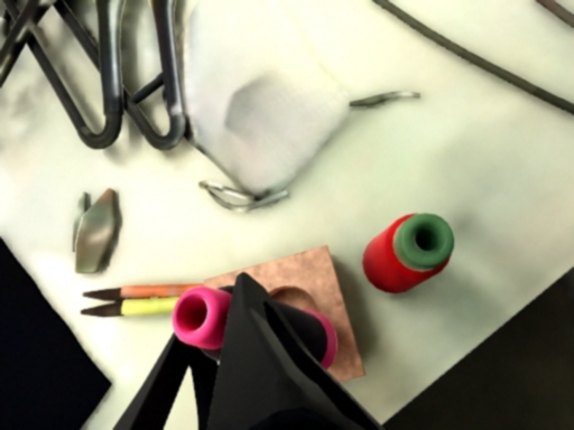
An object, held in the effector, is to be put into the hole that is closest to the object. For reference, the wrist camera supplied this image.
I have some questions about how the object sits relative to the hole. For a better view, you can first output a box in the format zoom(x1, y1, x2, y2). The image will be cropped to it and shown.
zoom(160, 130, 460, 430)
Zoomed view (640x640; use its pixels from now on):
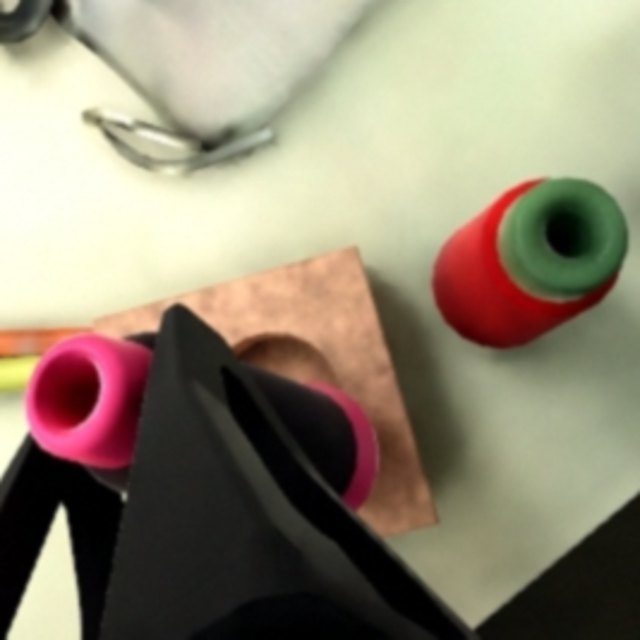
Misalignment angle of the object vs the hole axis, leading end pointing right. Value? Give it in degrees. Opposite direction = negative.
+16
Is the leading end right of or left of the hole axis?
right
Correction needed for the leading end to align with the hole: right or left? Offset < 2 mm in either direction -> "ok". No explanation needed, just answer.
left
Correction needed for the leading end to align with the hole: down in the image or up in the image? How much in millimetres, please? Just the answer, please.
up, 15.1 mm
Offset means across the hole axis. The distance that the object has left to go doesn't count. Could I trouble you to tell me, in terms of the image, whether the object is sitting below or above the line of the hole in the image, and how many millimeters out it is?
Below, 15.1 mm
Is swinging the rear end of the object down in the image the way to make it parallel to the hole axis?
yes
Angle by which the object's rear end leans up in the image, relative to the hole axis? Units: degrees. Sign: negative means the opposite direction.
+9
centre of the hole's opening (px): x=272, y=399
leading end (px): x=310, y=456
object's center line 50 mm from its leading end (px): x=232, y=440
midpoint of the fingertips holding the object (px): x=131, y=373
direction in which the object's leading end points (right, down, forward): [0.39, 0.37, 0.84]
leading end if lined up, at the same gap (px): x=265, y=400
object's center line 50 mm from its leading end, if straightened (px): x=292, y=478
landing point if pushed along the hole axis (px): x=314, y=451
